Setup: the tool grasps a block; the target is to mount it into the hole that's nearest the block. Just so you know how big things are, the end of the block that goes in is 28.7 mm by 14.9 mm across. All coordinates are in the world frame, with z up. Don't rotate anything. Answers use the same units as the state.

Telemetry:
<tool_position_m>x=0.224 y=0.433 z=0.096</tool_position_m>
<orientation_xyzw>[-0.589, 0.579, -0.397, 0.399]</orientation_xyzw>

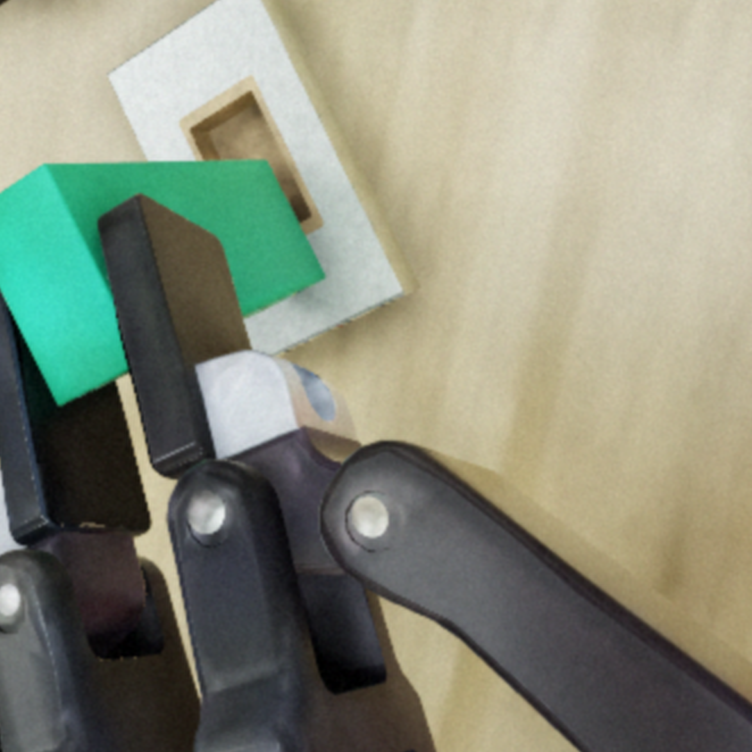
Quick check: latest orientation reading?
[-0.589, 0.579, -0.397, 0.399]
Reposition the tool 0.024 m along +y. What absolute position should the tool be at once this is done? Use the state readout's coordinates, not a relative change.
x=0.224 y=0.457 z=0.096
